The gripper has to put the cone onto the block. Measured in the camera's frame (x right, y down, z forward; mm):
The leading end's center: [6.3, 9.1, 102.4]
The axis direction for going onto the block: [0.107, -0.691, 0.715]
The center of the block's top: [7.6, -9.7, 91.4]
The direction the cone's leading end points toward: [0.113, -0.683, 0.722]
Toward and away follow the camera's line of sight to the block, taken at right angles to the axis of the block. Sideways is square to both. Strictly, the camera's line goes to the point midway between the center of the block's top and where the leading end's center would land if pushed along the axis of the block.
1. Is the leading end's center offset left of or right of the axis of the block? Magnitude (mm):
left, 0.6 mm
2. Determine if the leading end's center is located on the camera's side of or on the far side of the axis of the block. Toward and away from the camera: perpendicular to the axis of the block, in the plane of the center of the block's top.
far side
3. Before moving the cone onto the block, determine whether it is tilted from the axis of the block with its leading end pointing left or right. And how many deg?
0°
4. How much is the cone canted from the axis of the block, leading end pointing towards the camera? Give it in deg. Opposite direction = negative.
-1
